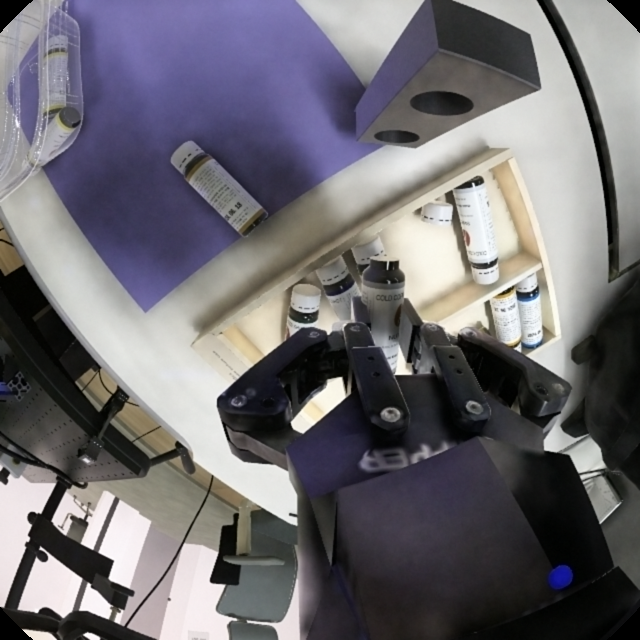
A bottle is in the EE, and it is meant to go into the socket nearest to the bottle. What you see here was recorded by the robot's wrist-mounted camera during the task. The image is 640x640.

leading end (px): (384, 258)
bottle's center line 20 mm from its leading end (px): (382, 293)
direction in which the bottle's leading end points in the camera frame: [-0.01, -0.92, -0.38]
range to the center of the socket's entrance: 17.0 cm
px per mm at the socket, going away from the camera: 0.5
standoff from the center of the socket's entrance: 67 mm
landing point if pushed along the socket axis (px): (386, 135)
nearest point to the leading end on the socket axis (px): (394, 258)
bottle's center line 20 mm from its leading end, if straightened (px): (382, 294)
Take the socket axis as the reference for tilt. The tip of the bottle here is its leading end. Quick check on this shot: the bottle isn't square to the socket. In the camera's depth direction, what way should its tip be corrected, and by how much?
Away from the camera, 4°
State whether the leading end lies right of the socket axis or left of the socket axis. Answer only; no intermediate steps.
left
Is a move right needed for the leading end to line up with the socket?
yes
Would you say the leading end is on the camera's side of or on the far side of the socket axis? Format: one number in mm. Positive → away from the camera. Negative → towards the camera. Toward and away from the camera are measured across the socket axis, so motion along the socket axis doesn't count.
-3
